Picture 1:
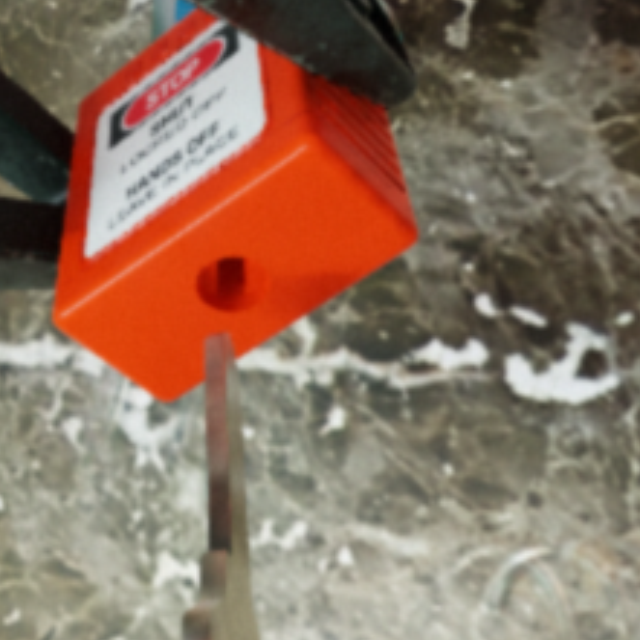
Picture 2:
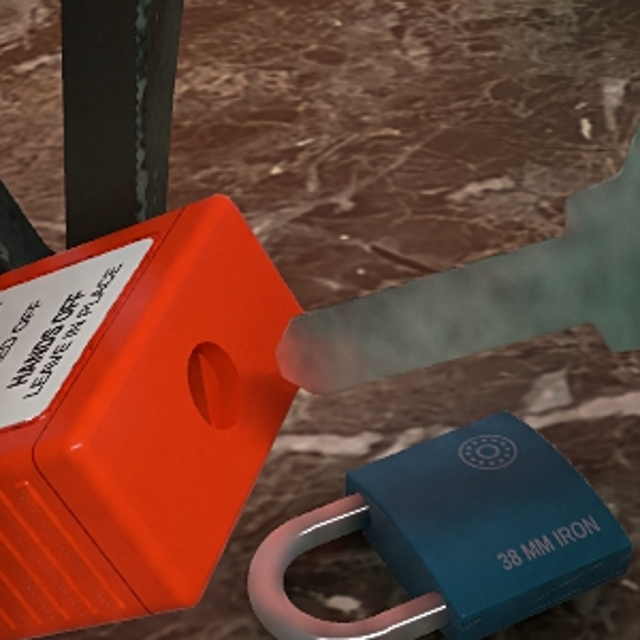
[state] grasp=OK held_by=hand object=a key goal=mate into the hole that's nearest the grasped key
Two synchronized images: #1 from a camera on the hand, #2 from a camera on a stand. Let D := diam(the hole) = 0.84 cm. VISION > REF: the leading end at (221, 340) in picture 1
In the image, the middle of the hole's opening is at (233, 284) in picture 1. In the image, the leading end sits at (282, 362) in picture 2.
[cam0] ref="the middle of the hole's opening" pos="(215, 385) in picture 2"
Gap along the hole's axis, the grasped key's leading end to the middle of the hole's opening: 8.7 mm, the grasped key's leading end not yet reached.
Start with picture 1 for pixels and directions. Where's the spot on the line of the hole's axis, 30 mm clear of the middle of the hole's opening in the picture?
(247, 509)
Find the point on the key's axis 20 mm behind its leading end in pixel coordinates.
(227, 498)
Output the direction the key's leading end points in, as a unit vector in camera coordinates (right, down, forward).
[-0.06, -0.59, 0.81]
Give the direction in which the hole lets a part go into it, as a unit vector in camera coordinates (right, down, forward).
[-0.07, -0.59, 0.81]
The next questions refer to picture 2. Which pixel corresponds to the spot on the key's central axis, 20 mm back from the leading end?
(482, 304)
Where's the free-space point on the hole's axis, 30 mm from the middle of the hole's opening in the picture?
(507, 301)
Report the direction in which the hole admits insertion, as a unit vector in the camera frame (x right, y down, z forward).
[-0.80, 0.22, 0.56]
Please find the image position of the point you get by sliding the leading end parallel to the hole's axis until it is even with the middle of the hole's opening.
(205, 384)
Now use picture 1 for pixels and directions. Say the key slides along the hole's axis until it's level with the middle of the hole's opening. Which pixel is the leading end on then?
(218, 285)
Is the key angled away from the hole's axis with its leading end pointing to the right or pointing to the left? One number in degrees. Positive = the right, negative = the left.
0.5
